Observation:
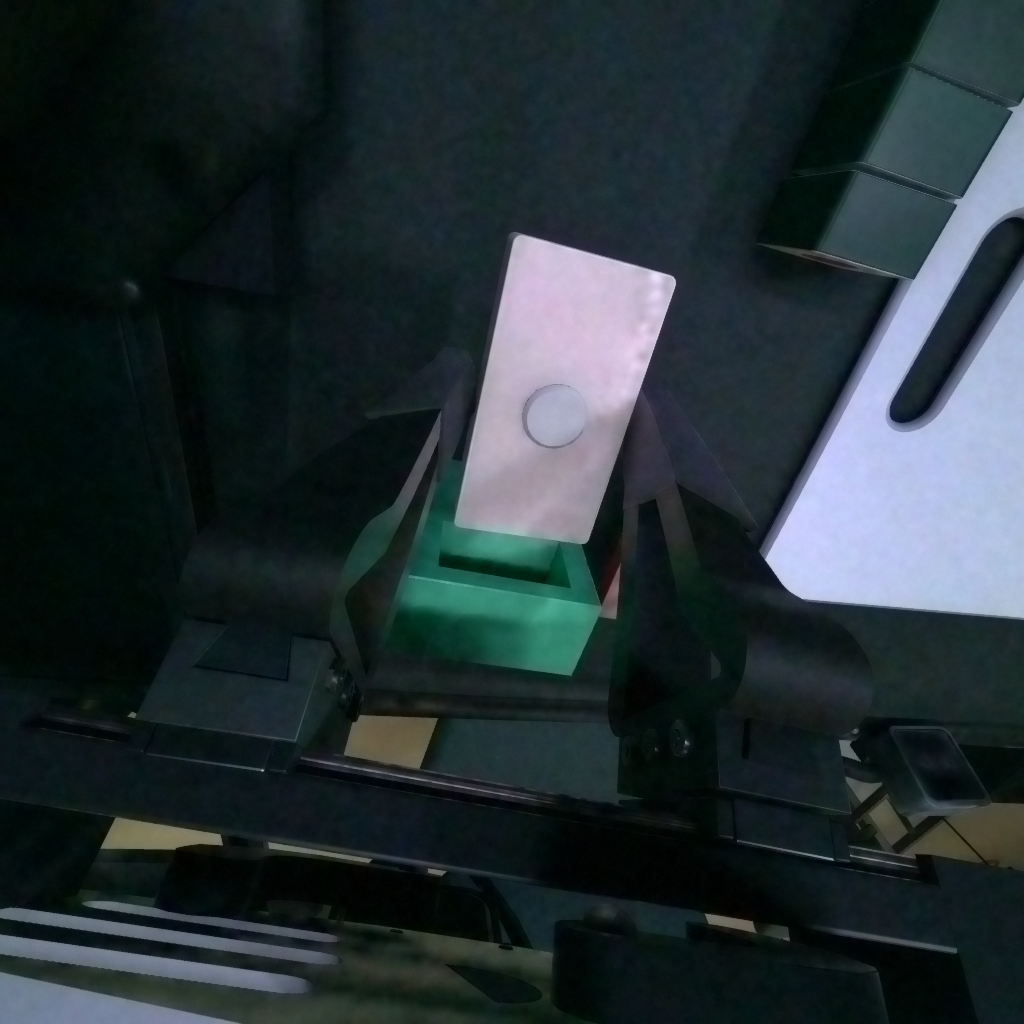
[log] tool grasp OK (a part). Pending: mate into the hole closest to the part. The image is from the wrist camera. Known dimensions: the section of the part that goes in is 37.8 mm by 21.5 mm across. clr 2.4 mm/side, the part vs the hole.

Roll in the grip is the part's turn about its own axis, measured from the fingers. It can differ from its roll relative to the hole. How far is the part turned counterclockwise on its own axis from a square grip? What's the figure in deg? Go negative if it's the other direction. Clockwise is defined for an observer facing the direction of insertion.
+5

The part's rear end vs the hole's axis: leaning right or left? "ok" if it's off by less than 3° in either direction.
ok

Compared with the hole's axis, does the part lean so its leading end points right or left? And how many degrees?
right, 1°

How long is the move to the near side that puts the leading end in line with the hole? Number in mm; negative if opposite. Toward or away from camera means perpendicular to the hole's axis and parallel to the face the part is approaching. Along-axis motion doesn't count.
-10.8

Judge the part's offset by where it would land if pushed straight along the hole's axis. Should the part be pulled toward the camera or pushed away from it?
pushed

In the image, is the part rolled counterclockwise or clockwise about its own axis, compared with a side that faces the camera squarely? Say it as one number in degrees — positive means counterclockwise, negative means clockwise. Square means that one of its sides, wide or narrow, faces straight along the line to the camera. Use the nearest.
+12
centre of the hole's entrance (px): (504, 552)
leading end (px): (516, 517)
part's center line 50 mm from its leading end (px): (565, 346)
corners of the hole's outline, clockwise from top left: (443, 520), (559, 541), (571, 588), (438, 566)
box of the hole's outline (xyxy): [438, 520, 571, 588]
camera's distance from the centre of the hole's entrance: 16.6 cm
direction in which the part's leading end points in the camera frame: [-0.23, 0.84, 0.48]
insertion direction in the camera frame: [-0.25, 0.84, 0.48]
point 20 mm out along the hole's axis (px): (520, 501)
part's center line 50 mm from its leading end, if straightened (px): (569, 347)
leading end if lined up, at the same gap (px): (520, 501)
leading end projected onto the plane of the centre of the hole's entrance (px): (500, 571)
